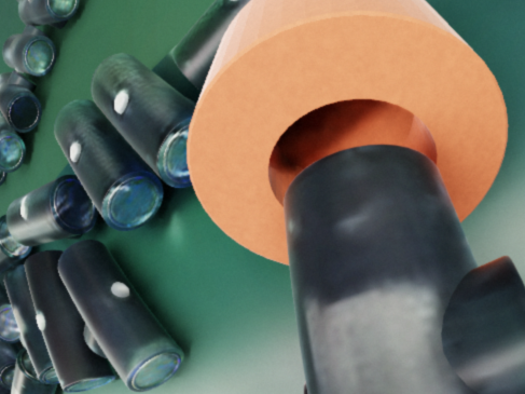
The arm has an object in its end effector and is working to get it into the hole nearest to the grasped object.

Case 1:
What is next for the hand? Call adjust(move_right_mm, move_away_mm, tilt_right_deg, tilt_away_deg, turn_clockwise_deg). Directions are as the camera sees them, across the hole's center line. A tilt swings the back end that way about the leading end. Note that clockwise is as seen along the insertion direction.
adjust(-0.9, -2.5, 0, -11, 0)

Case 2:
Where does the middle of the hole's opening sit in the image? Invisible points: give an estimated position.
(354, 173)

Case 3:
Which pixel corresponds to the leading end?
(362, 195)

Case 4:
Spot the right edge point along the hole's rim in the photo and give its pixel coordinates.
(437, 153)

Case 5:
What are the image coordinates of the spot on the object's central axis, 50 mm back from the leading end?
(405, 358)

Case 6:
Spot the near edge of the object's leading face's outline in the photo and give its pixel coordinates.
(351, 143)

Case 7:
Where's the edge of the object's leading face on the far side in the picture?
(371, 232)

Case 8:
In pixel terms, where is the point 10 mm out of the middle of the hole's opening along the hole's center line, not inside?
(359, 195)

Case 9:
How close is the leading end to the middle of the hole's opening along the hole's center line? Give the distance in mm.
7.7 mm
